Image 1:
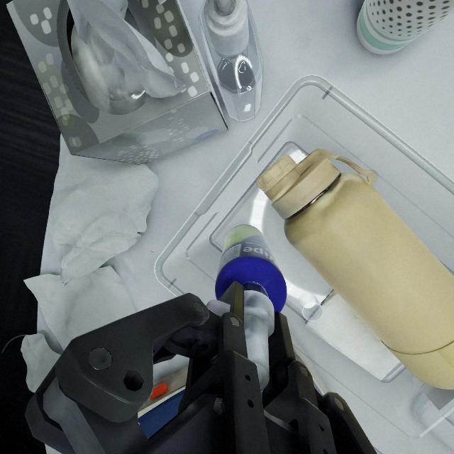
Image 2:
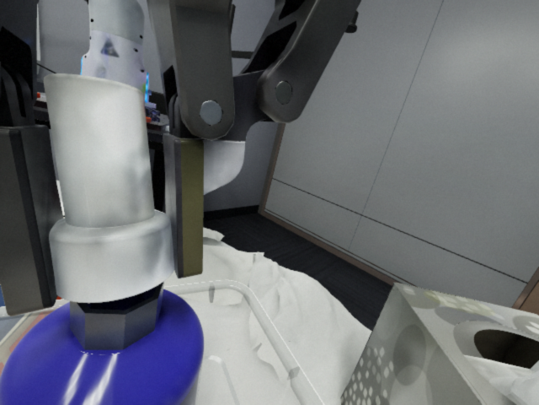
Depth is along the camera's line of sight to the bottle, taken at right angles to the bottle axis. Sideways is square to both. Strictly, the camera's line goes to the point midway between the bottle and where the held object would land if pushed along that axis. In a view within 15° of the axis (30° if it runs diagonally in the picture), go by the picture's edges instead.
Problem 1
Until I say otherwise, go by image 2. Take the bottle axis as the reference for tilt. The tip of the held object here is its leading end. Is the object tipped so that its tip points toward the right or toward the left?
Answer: Its tip points toward the right.
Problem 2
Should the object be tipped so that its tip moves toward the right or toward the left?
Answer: Its tip should move toward the left.
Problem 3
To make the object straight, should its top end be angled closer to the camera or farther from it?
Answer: It should be angled closer to the camera.
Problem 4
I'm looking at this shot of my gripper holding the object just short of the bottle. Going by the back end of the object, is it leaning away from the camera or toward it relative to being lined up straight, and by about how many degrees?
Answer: Away from the camera, 10.3°
